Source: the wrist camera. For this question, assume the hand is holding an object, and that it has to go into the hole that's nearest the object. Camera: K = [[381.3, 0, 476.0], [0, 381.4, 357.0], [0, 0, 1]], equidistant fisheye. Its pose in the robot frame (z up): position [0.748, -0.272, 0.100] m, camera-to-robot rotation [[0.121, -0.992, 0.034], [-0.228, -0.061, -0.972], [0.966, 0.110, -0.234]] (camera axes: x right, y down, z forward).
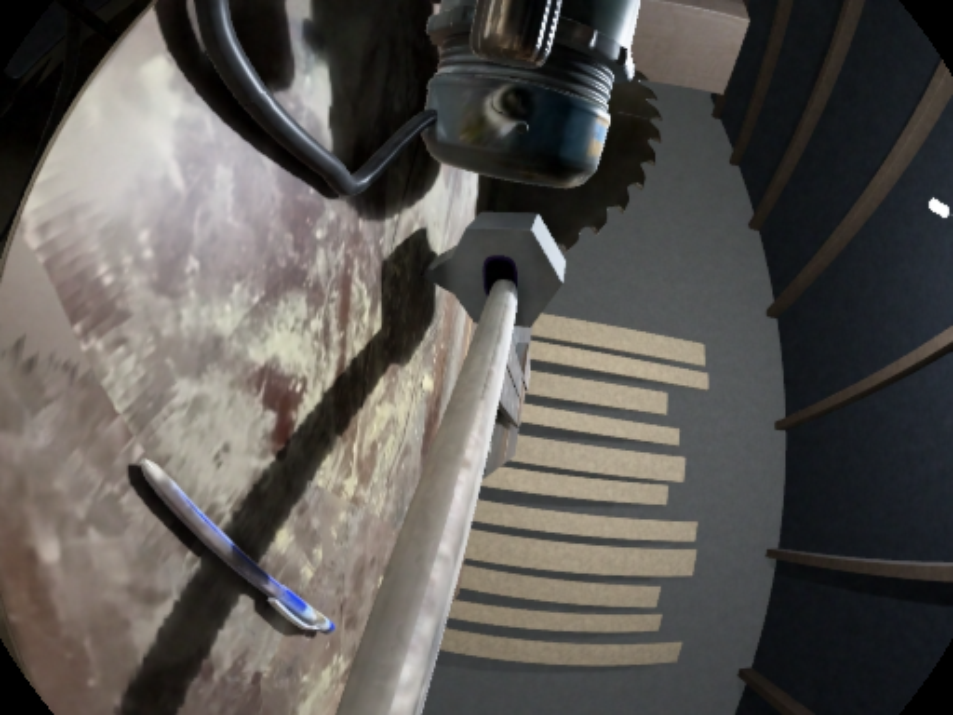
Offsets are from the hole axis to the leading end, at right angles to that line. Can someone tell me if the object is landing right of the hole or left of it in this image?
It's landing right of it.

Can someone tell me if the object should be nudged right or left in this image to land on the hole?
It should be nudged left.

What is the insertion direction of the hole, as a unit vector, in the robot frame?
[0.63, -0.77, 0.00]

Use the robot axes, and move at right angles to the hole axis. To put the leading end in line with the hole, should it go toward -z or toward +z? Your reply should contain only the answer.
-z

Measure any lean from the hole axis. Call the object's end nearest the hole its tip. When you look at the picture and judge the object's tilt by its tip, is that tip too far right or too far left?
The tip is too far left.

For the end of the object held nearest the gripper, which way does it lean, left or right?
right

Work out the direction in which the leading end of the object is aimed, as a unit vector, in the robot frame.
[0.62, -0.78, -0.07]

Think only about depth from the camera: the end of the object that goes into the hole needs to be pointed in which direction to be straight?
Toward the camera

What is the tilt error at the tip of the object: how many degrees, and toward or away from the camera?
3° away from the camera

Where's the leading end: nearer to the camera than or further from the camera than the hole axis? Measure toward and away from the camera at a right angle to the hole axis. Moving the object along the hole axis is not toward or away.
further

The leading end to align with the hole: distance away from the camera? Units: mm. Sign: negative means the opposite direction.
-9.1
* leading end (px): x=504, y=296
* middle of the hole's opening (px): x=500, y=279
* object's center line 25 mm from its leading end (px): x=499, y=314
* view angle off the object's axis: 27°
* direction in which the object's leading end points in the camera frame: [0.19, -0.57, 0.80]
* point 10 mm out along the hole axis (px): x=496, y=286
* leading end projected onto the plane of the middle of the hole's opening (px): x=505, y=295
